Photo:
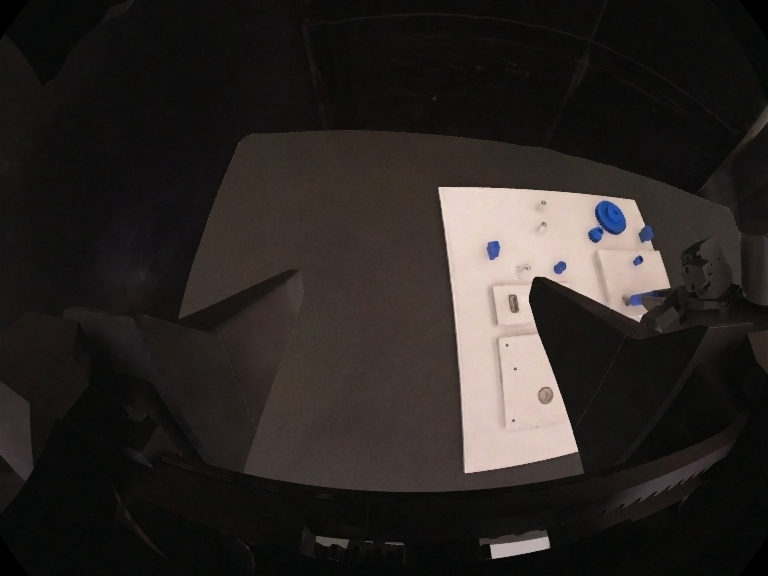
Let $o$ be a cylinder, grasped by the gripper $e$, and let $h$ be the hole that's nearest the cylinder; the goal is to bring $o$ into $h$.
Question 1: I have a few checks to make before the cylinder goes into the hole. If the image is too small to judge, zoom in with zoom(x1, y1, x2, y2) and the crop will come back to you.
zoom(590, 270, 690, 370)
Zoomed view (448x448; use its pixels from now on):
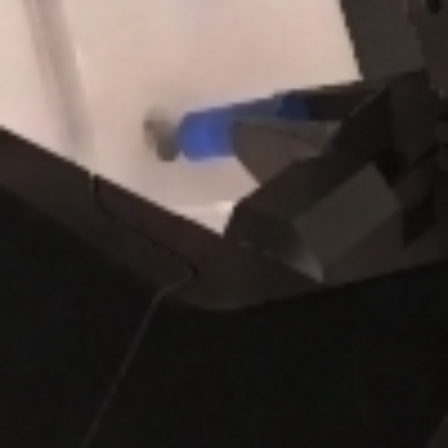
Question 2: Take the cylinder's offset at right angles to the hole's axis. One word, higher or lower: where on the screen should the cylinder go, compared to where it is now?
higher
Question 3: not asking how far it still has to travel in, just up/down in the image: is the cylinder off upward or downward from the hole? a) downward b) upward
a
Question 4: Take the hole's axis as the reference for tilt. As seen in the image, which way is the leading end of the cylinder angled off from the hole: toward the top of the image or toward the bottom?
top
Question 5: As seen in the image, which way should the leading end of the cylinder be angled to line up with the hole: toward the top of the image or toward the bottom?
bottom
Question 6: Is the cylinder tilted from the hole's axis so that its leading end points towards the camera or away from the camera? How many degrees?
Hard to tell from this view: probably between 6.0 degrees towards and 26.0 degrees away. A closer look or another angle would help.
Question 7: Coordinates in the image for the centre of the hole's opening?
(163, 135)
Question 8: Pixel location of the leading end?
(193, 136)
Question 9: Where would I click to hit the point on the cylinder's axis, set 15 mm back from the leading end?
(223, 132)
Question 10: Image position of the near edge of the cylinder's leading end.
(177, 145)
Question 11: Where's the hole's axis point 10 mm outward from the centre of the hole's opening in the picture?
(181, 125)
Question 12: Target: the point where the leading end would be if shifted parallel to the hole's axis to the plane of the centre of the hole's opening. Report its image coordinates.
(172, 148)
